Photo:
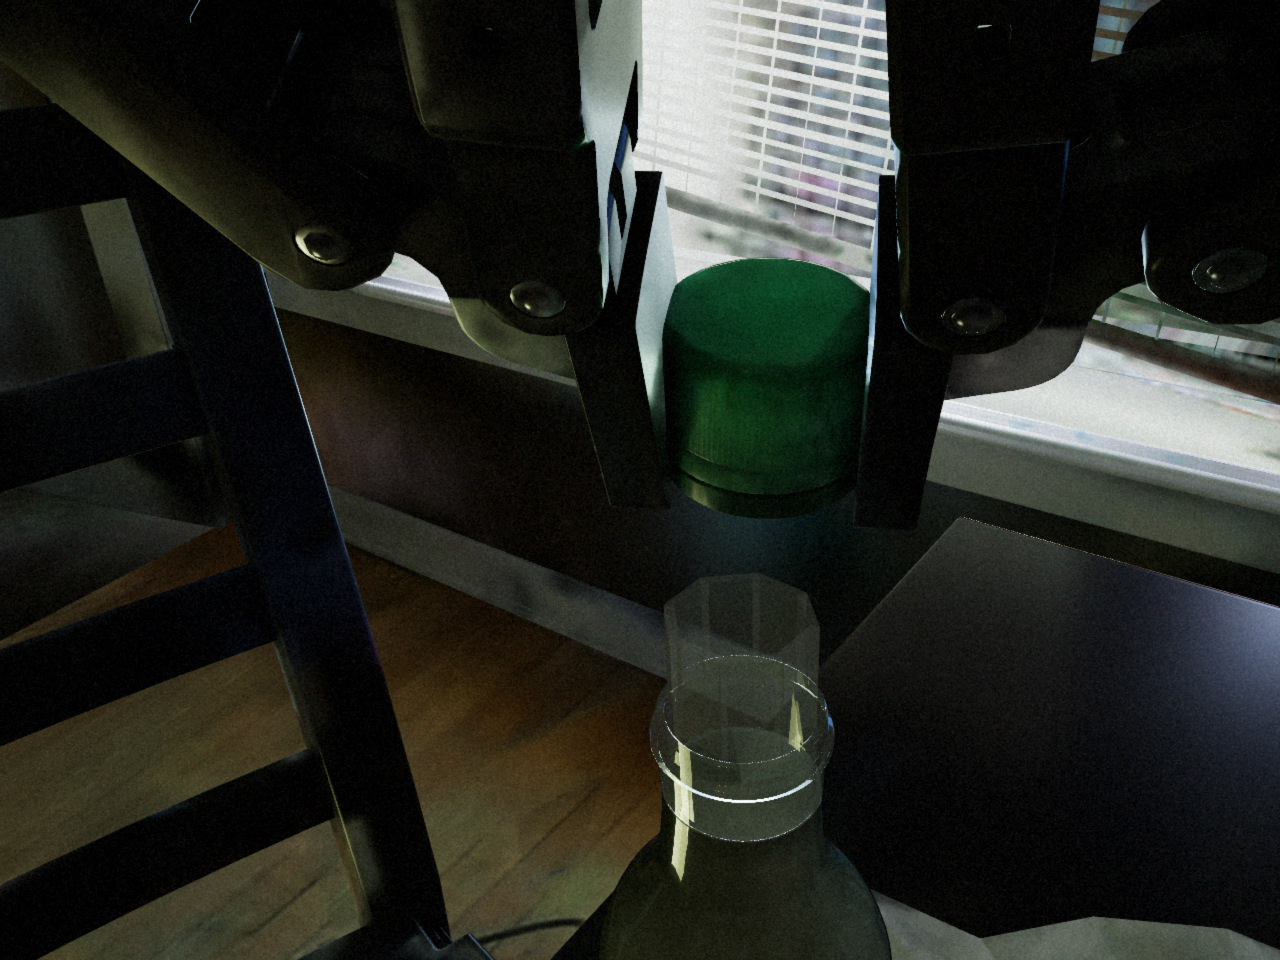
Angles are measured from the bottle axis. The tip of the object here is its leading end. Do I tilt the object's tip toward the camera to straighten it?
Yes.
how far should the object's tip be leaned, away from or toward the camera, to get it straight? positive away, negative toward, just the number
-11°
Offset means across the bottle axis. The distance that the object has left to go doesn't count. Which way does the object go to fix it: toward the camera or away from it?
Toward the camera, 3.0 mm.
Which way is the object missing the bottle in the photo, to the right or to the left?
It's missing it to the right.
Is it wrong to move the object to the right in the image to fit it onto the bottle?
Yes
